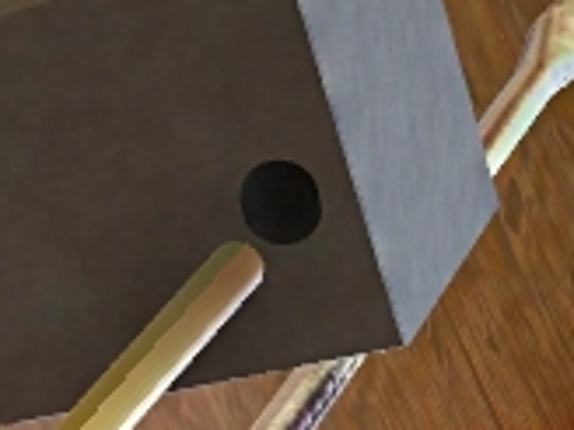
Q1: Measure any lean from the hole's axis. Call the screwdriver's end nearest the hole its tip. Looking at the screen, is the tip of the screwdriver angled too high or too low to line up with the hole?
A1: Too high
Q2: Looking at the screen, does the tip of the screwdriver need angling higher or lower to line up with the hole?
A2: Lower
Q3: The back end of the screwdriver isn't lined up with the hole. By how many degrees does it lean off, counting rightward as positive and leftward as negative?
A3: -6°
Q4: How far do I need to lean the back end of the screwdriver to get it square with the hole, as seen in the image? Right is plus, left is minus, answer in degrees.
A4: 6°
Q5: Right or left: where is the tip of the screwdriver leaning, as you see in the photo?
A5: right
